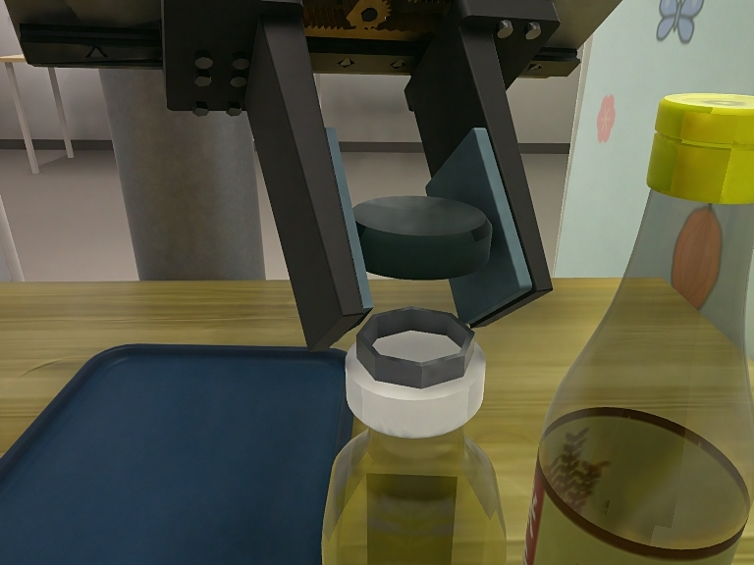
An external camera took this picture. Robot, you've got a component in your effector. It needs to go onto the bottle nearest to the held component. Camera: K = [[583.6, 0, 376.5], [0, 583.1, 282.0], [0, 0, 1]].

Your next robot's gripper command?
Tilt the component's top 3.3° left, pivoting on its bottom. Shift the component 1.8 mm to the near side. Then push it straight on.
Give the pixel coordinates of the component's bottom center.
(414, 253)
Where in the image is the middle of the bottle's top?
(415, 333)
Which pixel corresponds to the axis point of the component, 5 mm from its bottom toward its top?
(416, 231)
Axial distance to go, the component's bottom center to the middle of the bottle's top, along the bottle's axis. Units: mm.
19.0 mm
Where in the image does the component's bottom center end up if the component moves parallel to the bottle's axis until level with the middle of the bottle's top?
(412, 329)
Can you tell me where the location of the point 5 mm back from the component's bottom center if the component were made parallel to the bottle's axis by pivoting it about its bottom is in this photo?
(415, 231)
